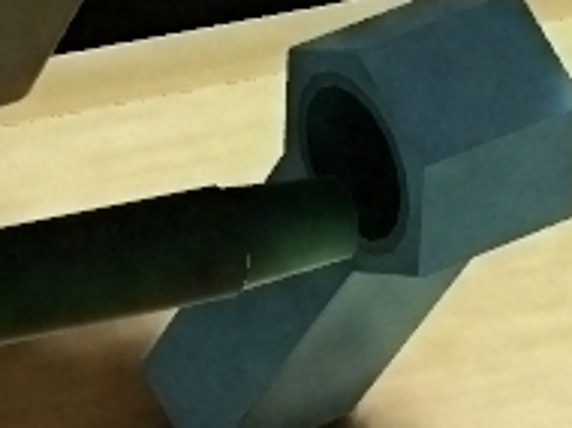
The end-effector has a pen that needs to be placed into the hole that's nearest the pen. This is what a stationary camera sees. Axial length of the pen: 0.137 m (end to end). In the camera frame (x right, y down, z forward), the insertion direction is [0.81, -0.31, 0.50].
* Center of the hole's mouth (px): [352, 163]
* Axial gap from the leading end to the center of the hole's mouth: 3.5 mm
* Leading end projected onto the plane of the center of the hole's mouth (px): [368, 205]

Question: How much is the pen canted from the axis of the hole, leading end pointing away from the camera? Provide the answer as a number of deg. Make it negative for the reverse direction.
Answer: -4

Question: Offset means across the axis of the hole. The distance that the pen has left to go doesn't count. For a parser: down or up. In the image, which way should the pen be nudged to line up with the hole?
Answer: up

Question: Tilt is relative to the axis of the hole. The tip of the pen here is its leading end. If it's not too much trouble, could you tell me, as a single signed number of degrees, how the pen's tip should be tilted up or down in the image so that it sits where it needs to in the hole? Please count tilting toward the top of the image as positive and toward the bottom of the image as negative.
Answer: +9°
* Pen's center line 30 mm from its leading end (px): [80, 269]
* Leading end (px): [340, 216]
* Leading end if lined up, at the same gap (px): [325, 174]
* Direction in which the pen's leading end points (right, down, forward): [0.88, -0.17, 0.43]
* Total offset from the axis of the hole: 4.7 mm
